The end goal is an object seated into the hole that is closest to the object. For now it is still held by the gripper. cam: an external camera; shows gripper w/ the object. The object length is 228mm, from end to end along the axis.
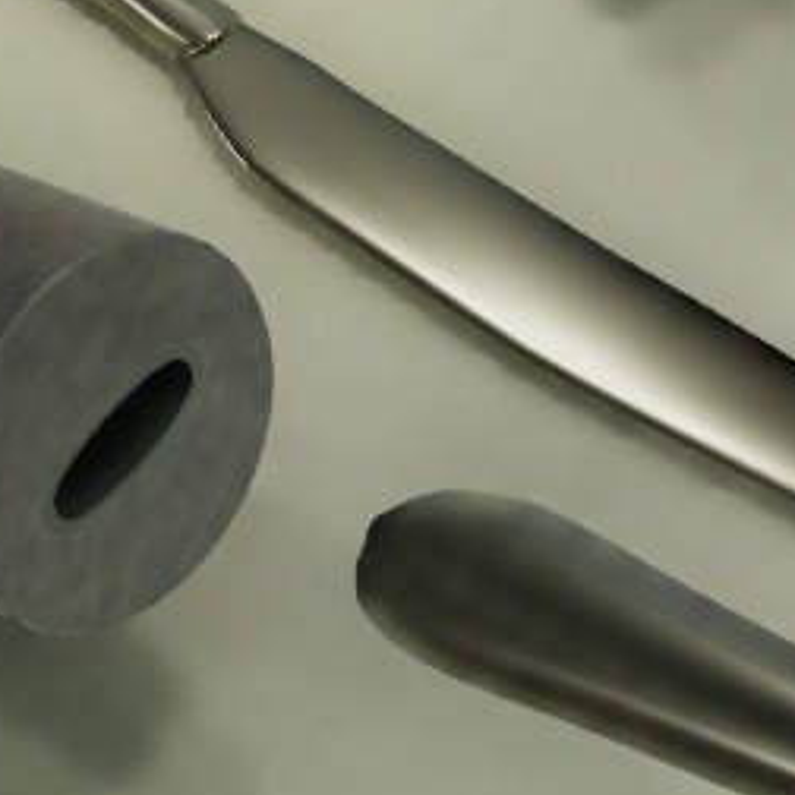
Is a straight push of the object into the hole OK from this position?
No. Move the object 2 mm down in the image and 4 mm toward the camera. Then push it straight in.
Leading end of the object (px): (379, 536)
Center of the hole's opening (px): (124, 439)
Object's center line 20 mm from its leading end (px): (562, 620)
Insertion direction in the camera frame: [-0.62, -0.34, 0.71]
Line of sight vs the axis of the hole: 47°
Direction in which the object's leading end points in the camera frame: [-0.61, -0.33, 0.72]
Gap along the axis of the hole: 28 mm
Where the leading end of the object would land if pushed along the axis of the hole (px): (161, 434)
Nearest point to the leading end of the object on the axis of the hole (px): (342, 543)
